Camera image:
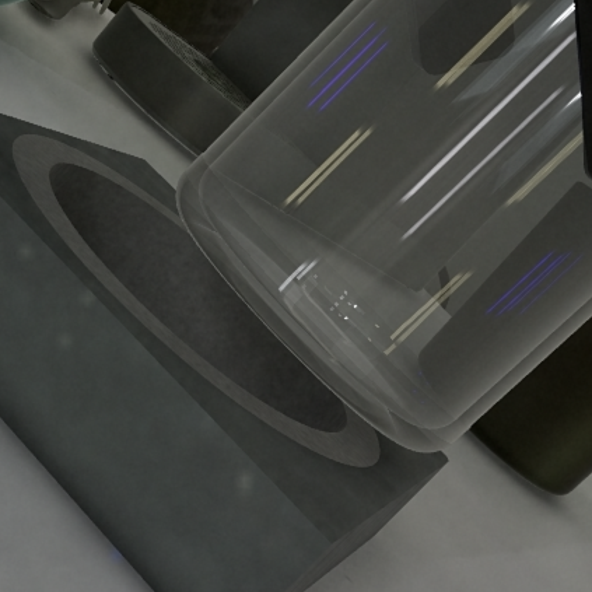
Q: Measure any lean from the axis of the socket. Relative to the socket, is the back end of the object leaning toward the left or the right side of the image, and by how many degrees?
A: Toward the right side, 3 degrees
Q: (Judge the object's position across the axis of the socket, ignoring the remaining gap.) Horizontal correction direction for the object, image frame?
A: left
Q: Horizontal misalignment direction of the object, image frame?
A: right
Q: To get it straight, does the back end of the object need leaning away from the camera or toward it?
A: Toward the camera
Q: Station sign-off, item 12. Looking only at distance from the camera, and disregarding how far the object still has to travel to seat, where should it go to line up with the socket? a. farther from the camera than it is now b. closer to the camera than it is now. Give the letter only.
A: b
